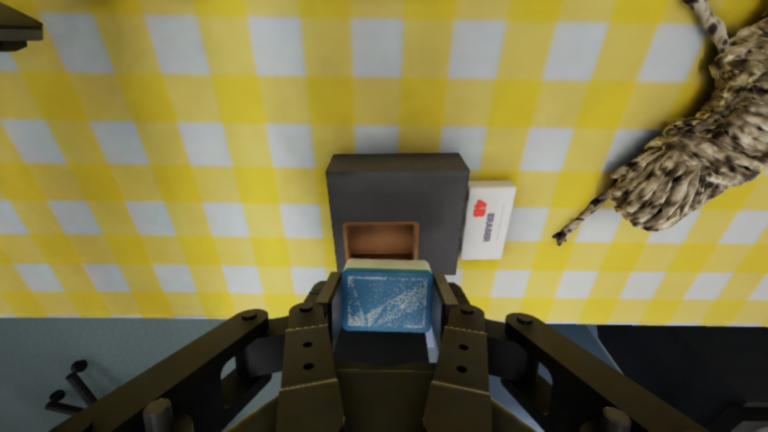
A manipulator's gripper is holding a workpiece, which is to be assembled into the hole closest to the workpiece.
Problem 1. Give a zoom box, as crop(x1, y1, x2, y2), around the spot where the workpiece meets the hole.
crop(300, 150, 470, 320)
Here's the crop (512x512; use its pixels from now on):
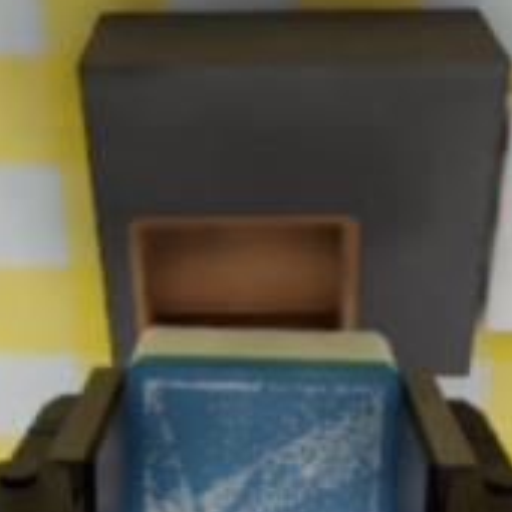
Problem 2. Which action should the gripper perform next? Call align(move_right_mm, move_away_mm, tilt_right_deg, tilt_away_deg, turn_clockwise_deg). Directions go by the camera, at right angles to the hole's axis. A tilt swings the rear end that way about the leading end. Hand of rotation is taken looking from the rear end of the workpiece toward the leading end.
align(-3.6, 1.8, 1, 19, -2)
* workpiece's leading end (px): x=262, y=408
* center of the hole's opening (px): x=244, y=286
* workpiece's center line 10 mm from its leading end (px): x=261, y=433
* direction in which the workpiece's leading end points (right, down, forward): [0.02, -0.20, 0.98]
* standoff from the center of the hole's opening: 3.9 cm
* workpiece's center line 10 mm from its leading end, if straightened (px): x=262, y=450
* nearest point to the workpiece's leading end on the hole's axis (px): x=242, y=415
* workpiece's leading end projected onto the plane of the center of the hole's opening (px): x=261, y=279
